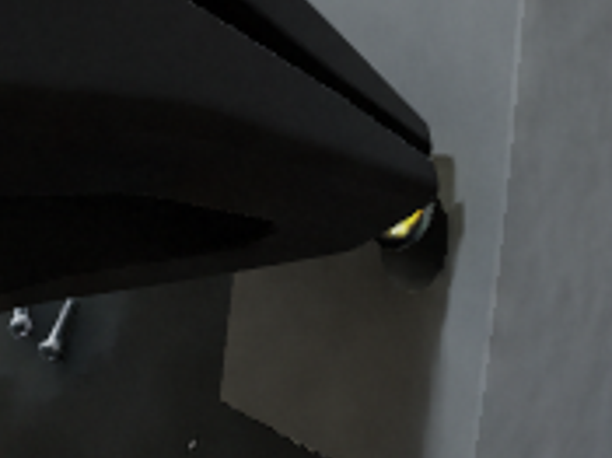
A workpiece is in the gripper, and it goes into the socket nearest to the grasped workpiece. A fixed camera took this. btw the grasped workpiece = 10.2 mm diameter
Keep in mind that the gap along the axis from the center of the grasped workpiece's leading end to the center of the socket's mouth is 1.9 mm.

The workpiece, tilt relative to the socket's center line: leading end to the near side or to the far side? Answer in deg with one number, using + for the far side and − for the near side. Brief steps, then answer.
Leading end at (409, 201)
10 mm back along its center line: (328, 191)
If it were straight, that would be at (329, 190)
The difference has a component of 1.1 px to the far side
At about 6.02 px/mm, that's 1.1 / 6.02 = 0.2 mm
Its back end leans asin(0.2 / 10) = 1° that way, so its leading end points to the near side
=> -1
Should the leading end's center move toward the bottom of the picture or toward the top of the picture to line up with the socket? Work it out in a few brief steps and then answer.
Leading end at (409, 201), socket at (412, 239)
Gap along the axis ≈ 1.9 mm
Pushed straight in, it lands at (423, 203)
Its miss has a component of 37.2 px toward the top of the picture
Scale that way ≈ 9.64 px/mm
Offset = 37.2 / 9.64 = 3.9 mm
=> Down
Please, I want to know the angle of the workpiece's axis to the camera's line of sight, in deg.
51 deg
